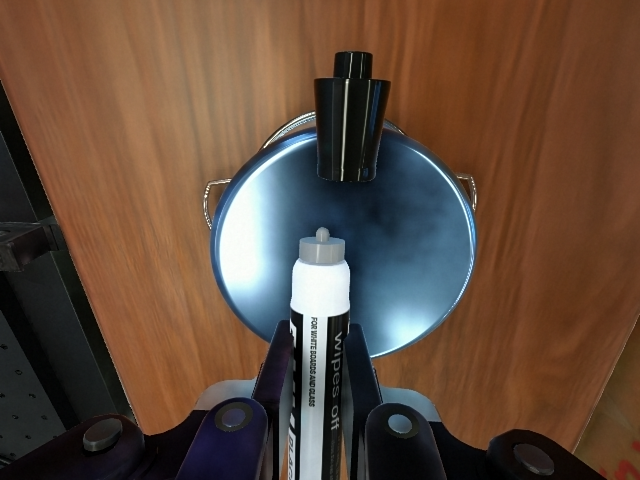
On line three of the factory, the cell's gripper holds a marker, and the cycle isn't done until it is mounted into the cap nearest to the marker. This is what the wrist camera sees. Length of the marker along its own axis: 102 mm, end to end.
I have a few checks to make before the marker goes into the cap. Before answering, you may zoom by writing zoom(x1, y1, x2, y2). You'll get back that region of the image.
zoom(210, 160, 450, 400)
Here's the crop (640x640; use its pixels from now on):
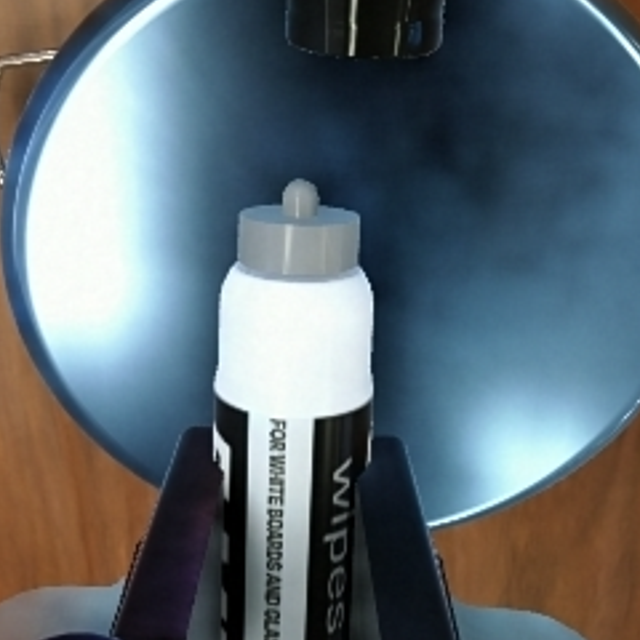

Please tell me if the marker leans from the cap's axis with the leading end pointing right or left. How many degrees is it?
left, 0.6°

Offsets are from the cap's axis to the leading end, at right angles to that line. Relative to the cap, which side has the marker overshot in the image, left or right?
Left

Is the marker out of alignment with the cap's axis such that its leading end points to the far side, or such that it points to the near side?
far side

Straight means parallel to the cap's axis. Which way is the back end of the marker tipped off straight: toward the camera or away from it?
The back end is tipped toward the camera.

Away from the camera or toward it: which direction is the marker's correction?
Away from the camera.

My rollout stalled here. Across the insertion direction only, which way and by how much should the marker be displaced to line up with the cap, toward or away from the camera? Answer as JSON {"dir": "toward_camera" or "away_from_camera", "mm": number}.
{"dir": "away_from_camera", "mm": 2}
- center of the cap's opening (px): [362, 41]
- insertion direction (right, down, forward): [0.03, -0.91, -0.42]
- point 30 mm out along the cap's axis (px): [345, 299]
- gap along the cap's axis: 14 mm
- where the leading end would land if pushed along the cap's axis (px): [306, 44]
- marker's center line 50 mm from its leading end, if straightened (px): [287, 534]
